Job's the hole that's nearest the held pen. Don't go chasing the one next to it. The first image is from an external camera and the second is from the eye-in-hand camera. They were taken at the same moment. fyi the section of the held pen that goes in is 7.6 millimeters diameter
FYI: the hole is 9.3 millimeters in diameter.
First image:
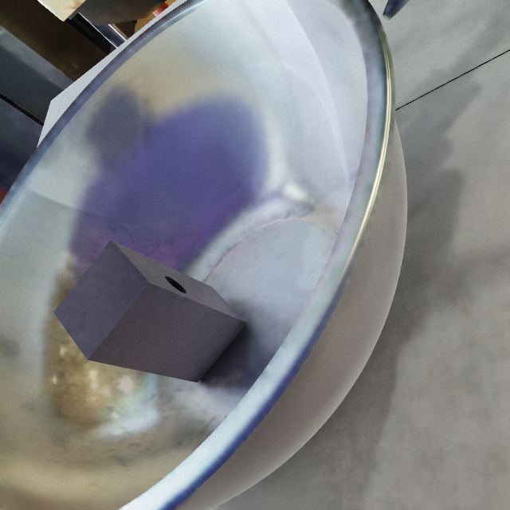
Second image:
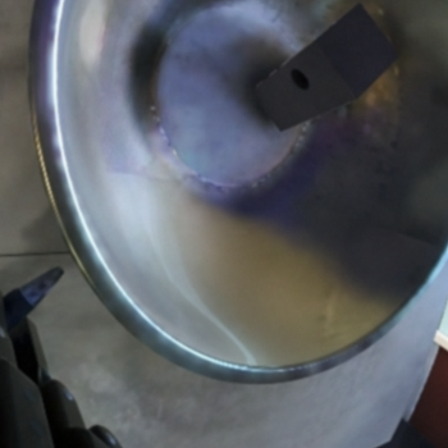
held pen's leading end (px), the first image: (385, 17)
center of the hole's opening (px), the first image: (175, 284)
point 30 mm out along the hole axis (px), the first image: (230, 217)
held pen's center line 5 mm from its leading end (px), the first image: (395, 4)
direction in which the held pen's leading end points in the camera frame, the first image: [-0.57, 0.81, 0.14]
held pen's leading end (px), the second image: (61, 268)
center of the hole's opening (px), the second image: (299, 79)
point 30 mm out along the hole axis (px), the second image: (247, 123)
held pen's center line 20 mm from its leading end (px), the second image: (15, 306)
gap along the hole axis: 112.5 mm
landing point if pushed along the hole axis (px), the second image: (303, 74)
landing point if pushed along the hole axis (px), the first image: (170, 283)
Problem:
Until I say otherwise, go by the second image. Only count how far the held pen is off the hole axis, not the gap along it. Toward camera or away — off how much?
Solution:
3.9 mm toward the camera.
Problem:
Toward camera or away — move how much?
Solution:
3.9 mm away from the camera.
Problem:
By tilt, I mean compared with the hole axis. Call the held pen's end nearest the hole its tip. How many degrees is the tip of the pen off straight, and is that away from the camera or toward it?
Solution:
5°, away from the camera
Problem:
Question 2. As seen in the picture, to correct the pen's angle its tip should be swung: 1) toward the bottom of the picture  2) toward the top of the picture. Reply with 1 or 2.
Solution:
1
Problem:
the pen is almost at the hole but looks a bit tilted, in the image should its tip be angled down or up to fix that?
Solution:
its tip should be angled down.
